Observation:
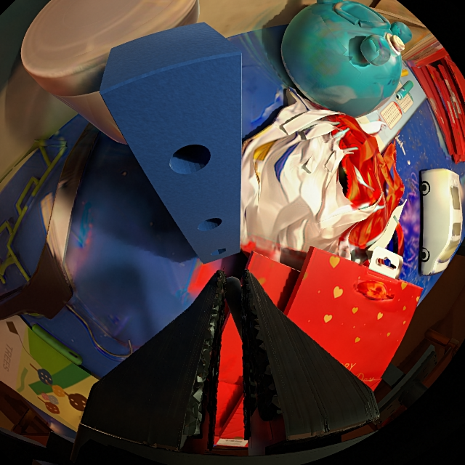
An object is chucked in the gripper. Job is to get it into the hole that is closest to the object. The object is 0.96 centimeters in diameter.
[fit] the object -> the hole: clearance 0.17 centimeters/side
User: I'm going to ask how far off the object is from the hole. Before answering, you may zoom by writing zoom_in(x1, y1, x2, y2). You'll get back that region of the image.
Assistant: zoom_in(150, 190, 300, 340)
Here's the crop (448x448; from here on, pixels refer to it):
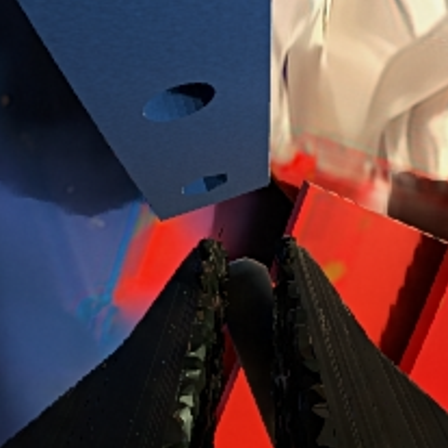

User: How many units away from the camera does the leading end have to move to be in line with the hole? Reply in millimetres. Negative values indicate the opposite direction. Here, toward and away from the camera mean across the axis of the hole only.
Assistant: -4.3

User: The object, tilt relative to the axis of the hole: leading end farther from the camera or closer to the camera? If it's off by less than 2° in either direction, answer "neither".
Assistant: closer

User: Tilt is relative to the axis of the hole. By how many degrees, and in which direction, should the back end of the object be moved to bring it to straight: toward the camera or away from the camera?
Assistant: 15°, toward the camera

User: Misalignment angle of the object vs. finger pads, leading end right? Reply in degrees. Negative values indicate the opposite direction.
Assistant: -22

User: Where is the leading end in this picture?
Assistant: x=233, y=262

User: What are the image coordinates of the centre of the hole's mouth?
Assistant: x=179, y=102

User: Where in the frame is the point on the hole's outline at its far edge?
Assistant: x=184, y=116

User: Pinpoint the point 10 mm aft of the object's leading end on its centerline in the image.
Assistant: x=254, y=318

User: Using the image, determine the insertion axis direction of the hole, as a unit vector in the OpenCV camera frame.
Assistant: [-0.33, -0.88, 0.35]

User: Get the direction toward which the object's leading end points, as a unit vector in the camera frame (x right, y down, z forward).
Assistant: [-0.34, -0.94, 0.09]

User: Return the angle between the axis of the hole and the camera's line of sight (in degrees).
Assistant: 66

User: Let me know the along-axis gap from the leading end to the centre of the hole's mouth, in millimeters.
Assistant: 28.3

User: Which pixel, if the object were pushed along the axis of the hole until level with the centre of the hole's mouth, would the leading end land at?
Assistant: x=182, y=112

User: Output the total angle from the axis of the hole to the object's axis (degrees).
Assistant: 15
